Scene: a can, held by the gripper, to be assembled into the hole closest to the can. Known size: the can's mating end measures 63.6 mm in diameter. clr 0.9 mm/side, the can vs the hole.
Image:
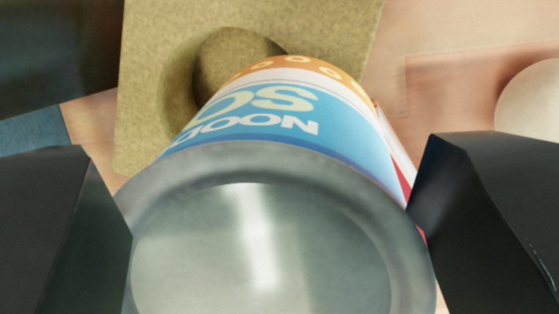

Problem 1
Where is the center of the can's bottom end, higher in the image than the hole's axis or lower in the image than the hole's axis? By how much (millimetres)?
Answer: 6 mm lower
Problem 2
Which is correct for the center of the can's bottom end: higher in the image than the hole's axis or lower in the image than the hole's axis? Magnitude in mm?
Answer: 6 mm lower
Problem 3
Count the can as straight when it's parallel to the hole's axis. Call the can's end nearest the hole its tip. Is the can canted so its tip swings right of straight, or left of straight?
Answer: Left
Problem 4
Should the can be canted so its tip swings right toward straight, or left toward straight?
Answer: Right
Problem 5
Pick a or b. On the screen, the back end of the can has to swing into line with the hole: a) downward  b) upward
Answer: b
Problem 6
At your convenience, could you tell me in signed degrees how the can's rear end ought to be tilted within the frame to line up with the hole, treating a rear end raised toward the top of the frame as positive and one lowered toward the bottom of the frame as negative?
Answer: +2.8°
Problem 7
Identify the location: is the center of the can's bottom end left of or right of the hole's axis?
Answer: Right
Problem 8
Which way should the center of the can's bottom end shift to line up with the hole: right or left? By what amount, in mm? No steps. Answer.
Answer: 28 mm left
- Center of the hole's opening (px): [232, 109]
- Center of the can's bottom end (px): [291, 143]
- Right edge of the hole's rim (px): [311, 112]
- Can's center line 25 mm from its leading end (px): [285, 173]
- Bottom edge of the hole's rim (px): [236, 181]
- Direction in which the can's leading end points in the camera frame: [0.08, -0.40, 0.91]
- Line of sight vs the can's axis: 22.6°
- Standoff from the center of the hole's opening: 20 mm
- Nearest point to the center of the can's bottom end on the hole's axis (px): [216, 123]
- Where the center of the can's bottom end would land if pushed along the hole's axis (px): [299, 127]
